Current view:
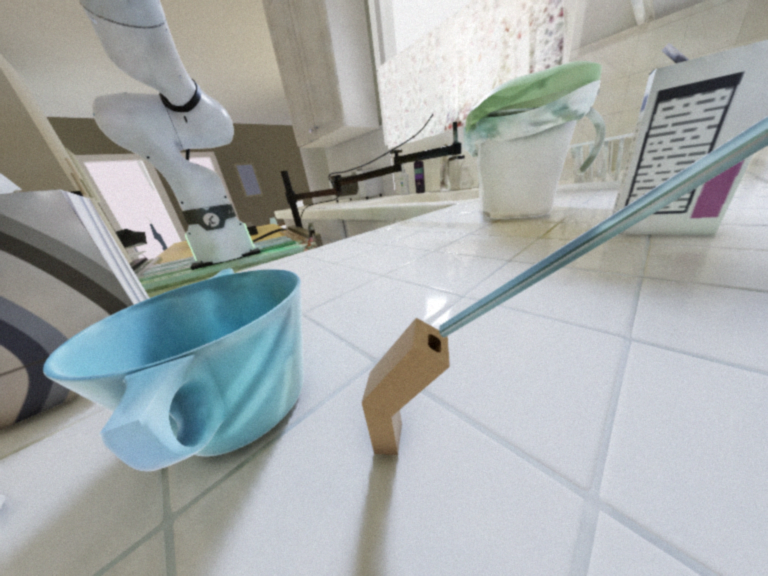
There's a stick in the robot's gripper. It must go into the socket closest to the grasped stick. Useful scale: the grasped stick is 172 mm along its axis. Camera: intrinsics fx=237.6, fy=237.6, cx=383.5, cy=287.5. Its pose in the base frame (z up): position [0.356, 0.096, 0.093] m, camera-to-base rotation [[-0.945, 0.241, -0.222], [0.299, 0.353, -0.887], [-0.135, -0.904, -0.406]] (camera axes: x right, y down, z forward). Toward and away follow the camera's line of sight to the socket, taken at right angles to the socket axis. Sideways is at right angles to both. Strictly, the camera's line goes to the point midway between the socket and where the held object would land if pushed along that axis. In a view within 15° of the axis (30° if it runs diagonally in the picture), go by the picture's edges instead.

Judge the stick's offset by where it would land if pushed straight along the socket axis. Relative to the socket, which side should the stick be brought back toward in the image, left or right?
Right
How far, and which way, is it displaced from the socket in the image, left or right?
0.9 mm left
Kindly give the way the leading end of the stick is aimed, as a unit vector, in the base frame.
[0.61, -0.46, -0.64]
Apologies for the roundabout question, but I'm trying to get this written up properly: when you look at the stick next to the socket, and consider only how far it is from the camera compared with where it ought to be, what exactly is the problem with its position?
It's too close to the camera
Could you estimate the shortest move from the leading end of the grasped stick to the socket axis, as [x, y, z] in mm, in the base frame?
[-2.5, -1.0, -1.1]
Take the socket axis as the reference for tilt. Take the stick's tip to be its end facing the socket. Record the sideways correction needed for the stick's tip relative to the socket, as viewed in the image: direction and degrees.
Right, 11.7°
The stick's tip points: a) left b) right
a
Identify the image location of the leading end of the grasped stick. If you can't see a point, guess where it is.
[442, 331]
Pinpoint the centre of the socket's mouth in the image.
[434, 343]
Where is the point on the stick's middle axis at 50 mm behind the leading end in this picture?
[635, 211]
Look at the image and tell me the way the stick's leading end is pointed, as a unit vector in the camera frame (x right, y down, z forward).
[-0.63, 0.57, 0.53]
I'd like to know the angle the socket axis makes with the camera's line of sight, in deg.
55.3°
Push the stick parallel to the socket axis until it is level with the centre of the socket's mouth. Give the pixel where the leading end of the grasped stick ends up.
[429, 344]
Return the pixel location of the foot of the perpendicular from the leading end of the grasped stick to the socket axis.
[447, 330]
